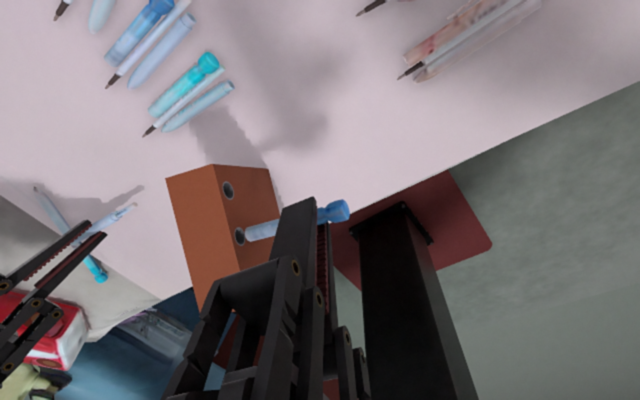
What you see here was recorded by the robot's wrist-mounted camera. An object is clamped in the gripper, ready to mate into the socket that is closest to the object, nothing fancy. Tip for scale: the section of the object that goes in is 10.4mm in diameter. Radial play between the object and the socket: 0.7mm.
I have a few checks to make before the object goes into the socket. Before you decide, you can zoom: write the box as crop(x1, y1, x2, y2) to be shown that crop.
crop(190, 200, 290, 300)
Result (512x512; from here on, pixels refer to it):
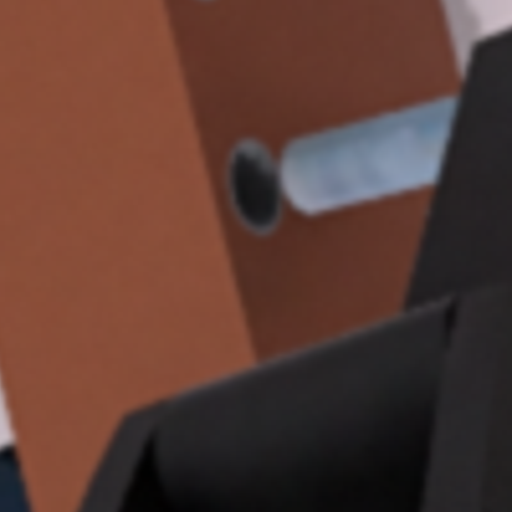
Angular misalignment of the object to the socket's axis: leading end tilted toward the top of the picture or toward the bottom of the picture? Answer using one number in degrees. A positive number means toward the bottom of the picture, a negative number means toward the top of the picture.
1
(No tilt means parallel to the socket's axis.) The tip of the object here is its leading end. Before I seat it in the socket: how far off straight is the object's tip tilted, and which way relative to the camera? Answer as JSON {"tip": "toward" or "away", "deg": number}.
{"tip": "away", "deg": 8}
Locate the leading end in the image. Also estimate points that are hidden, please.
[305, 175]
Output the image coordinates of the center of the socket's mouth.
[256, 186]
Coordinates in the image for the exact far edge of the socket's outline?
[278, 181]
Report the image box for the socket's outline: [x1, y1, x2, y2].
[231, 145, 279, 228]
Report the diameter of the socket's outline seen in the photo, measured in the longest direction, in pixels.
84 px
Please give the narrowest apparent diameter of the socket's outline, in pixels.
45 px
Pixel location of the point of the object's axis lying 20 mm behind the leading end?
[423, 144]
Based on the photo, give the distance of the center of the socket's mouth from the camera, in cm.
21.2 cm
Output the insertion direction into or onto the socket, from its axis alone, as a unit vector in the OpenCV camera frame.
[-0.94, 0.23, 0.25]
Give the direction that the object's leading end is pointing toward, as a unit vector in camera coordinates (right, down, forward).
[-0.89, 0.25, 0.37]
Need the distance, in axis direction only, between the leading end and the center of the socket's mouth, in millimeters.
6.4 mm
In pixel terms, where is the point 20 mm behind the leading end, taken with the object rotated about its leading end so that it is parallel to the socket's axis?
[434, 146]
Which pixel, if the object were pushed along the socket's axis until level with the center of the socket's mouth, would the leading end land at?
[265, 184]
